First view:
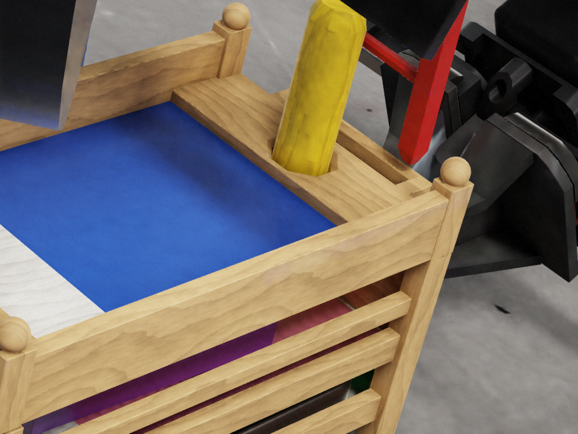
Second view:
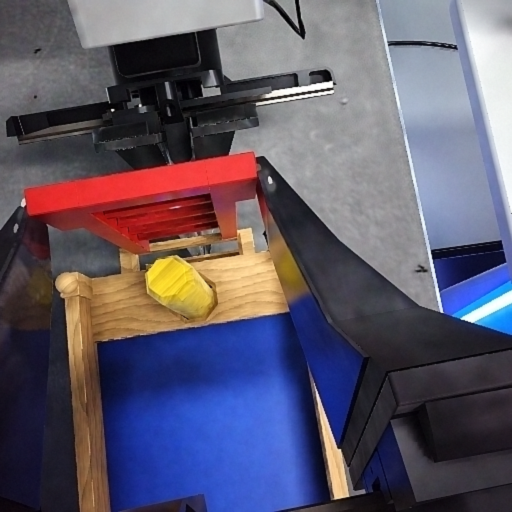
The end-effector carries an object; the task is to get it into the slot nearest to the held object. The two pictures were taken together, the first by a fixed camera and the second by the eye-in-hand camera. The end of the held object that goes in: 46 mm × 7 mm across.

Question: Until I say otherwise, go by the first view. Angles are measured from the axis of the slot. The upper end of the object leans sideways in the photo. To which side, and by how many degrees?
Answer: Left, 2°
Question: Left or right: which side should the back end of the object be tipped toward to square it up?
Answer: Right
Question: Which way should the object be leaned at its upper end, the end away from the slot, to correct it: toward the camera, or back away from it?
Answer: Back away from it
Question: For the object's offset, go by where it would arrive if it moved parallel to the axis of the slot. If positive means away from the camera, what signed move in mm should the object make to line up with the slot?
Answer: -3 mm
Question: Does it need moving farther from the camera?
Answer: No.
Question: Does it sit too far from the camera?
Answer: Yes.
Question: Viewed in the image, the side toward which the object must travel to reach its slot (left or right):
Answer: Left
